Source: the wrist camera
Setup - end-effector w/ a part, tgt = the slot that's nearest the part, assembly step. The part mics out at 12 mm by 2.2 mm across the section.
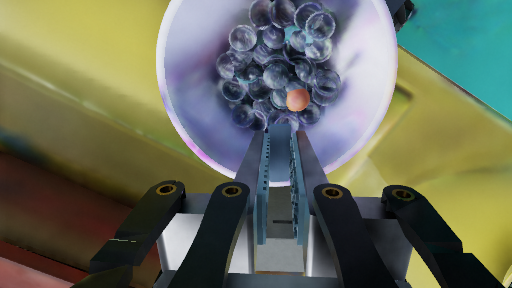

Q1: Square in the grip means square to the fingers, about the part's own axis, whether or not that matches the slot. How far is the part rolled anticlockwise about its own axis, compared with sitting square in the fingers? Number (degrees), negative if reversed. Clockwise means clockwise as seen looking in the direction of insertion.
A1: 8.3

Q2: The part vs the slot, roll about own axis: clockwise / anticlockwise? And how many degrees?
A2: 6.1° anticlockwise

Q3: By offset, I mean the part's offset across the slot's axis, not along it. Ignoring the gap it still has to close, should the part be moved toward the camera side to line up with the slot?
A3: No

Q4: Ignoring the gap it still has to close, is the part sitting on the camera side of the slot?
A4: Yes
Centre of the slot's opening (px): (282, 221)
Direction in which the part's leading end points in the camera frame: [0.02, 0.91, 0.42]
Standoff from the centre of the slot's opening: 34.5 mm
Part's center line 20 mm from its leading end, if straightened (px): (280, 149)
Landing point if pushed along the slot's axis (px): (277, 229)
